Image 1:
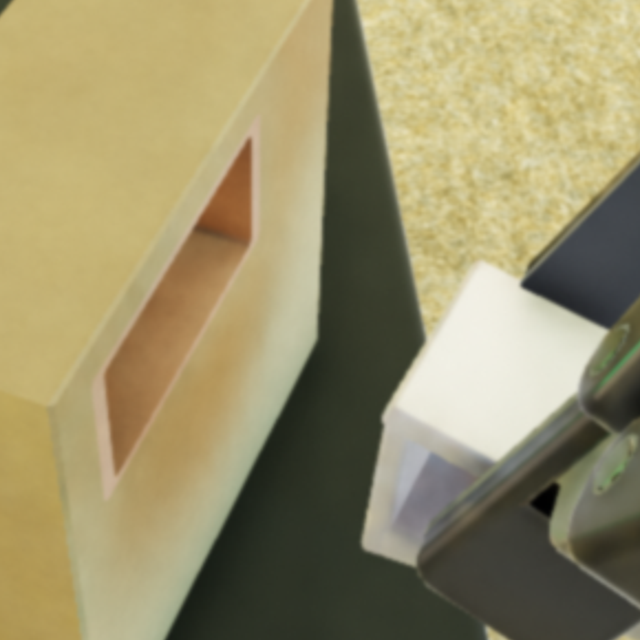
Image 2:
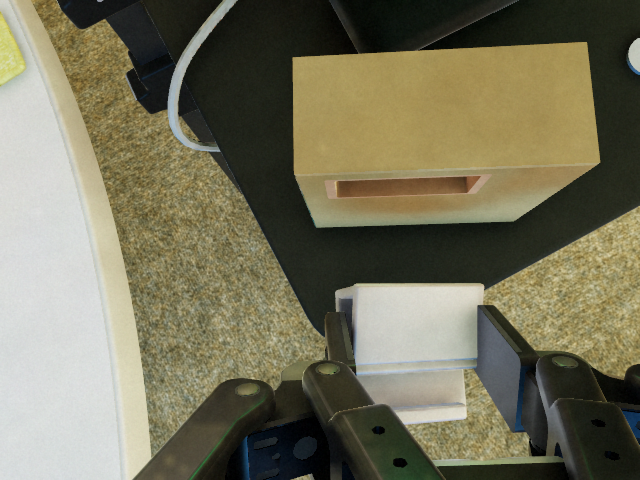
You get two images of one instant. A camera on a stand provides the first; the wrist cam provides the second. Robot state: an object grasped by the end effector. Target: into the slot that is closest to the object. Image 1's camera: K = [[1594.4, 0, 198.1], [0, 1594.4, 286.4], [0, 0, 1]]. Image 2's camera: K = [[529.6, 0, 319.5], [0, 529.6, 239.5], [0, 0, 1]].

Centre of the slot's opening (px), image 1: (185, 301)
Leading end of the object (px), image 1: (418, 392)
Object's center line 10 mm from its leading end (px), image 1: (497, 416)
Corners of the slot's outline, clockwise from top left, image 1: (251, 133), (251, 243), (114, 479), (103, 372)
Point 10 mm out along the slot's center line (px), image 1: (258, 323)
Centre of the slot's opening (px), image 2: (404, 187)
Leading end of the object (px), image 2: (408, 285)
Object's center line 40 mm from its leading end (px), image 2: (416, 417)
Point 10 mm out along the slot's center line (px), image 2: (405, 218)
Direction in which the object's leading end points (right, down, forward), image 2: [-0.03, -0.98, 0.17]
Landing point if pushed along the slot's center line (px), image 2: (403, 190)
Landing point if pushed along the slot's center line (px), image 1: (186, 320)
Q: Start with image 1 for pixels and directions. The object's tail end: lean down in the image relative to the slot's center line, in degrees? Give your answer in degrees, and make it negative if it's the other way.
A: -1
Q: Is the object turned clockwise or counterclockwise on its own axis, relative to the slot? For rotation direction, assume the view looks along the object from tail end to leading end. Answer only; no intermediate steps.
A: Clockwise
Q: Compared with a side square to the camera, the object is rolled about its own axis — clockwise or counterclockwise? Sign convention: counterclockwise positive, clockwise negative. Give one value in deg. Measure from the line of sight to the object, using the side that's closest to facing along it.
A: 30
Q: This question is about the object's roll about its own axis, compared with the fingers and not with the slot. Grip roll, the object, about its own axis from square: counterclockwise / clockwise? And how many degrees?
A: Clockwise, 16°
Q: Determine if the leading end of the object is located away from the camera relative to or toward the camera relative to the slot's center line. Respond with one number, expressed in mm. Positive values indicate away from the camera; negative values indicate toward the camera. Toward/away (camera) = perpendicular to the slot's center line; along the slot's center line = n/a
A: 3.2
